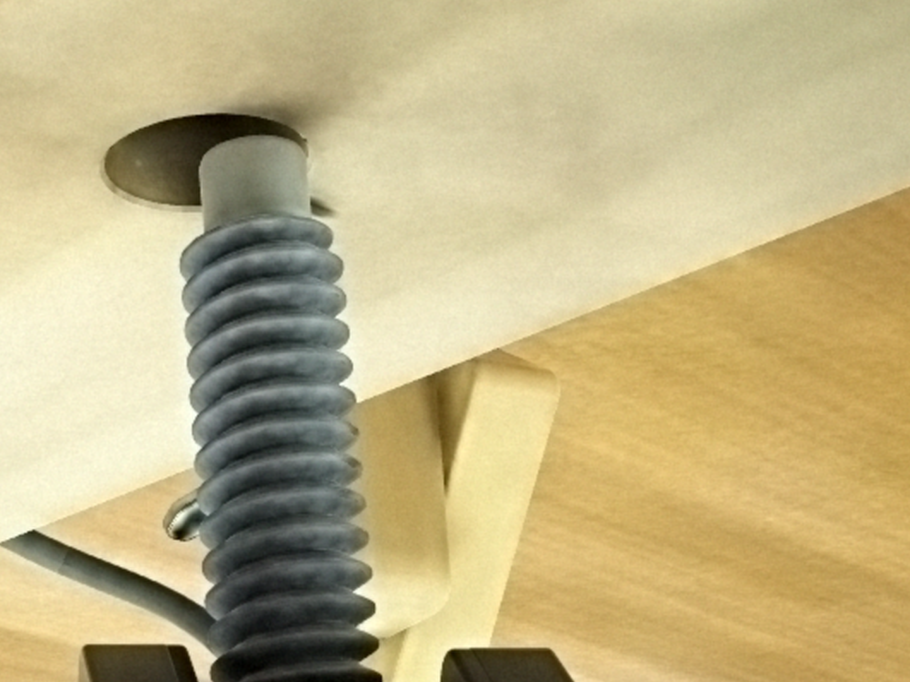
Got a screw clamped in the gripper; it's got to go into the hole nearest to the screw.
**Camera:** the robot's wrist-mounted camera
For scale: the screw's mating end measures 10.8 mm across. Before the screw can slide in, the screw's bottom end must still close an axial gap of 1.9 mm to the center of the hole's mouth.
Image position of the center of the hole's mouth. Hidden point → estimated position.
(206, 164)
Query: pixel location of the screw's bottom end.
(251, 155)
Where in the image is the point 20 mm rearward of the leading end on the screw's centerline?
(274, 426)
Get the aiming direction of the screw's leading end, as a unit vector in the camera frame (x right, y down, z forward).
[-0.03, -0.95, 0.30]
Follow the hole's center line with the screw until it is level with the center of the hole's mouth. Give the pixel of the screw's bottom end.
(250, 131)
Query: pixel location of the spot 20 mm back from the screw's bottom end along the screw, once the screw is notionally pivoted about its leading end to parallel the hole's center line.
(266, 424)
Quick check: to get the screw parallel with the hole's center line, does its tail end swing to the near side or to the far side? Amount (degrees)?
Near side, 1 deg
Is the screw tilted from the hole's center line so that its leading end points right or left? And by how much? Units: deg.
Left, 1 deg
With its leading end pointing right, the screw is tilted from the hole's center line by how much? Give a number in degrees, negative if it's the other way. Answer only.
-1
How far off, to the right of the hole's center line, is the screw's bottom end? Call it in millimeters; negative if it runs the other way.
+3.2
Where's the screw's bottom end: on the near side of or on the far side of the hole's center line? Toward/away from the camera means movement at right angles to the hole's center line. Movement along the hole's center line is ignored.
Near side
